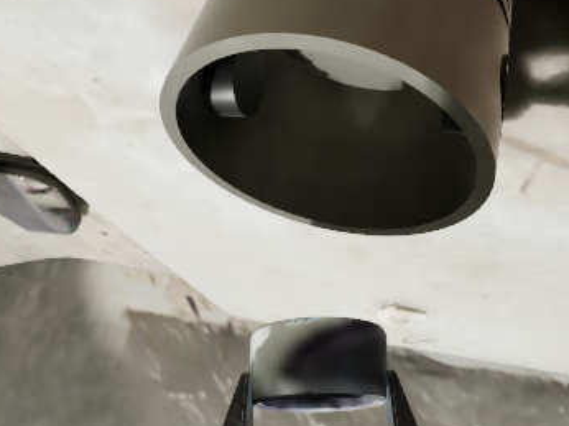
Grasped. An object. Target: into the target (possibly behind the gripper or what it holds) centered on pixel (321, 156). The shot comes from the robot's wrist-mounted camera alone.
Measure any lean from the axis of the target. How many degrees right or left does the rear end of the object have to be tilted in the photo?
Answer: 15° left.
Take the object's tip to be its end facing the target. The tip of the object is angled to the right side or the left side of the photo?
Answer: It is angled to the left side.
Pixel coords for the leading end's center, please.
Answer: (318, 333)
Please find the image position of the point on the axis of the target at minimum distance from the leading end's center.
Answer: (287, 274)
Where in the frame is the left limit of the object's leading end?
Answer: (250, 333)
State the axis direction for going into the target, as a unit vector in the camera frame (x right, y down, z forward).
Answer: [0.24, -0.93, 0.29]
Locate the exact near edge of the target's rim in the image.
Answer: (341, 55)
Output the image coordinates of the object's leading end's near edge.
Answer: (325, 315)
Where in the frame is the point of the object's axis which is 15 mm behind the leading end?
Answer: (320, 401)
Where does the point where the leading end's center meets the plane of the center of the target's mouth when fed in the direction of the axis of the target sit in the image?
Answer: (343, 239)
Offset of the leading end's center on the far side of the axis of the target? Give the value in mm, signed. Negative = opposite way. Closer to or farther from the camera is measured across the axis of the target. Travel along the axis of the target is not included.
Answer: 33.7
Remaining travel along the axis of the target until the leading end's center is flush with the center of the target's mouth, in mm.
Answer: 23.1 mm
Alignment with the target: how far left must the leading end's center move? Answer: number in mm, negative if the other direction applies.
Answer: 8.5
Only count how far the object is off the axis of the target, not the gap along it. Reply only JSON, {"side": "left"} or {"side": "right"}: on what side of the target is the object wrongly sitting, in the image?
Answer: {"side": "right"}
